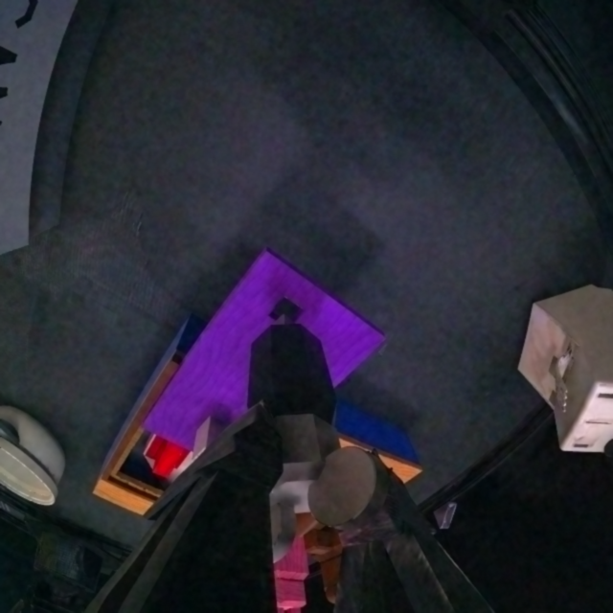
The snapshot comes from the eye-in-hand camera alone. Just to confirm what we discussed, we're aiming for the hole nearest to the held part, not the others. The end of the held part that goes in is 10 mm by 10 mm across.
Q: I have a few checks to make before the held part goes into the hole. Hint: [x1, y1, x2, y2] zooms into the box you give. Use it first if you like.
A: [240, 290, 340, 390]
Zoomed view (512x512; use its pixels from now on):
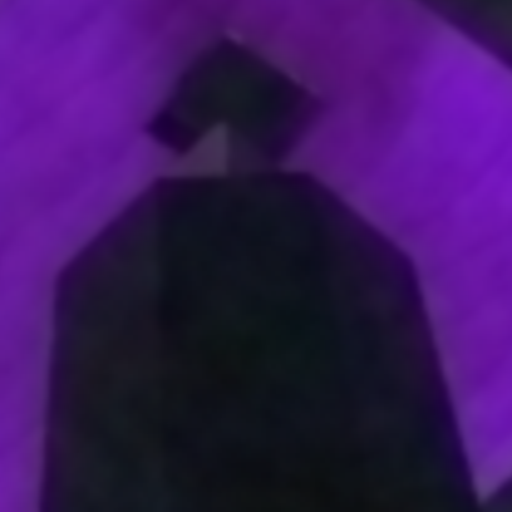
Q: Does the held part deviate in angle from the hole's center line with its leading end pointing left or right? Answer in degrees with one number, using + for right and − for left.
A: -0.2
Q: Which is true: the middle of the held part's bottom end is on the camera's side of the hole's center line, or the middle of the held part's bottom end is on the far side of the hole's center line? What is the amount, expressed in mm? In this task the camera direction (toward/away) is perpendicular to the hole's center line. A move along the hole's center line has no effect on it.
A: Far side, 4 mm
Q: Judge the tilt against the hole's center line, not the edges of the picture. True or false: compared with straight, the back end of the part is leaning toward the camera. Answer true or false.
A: true
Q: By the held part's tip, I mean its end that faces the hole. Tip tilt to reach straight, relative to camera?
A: 1.7° toward the camera.
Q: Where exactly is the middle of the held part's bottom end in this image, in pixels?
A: x=222, y=170
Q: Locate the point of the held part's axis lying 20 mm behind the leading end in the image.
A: x=233, y=295
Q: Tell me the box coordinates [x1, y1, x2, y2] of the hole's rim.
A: [143, 33, 332, 199]
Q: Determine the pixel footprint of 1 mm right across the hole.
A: 11.5
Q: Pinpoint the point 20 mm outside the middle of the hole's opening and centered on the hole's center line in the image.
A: x=251, y=244
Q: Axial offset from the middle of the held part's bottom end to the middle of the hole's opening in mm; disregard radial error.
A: 1 mm
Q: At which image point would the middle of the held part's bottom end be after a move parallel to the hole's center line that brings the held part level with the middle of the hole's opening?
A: x=221, y=164
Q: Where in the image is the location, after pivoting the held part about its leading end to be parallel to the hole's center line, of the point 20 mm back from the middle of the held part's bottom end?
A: x=233, y=302
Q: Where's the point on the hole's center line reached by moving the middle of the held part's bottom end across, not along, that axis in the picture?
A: x=238, y=124
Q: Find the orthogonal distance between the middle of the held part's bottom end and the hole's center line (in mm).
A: 5 mm
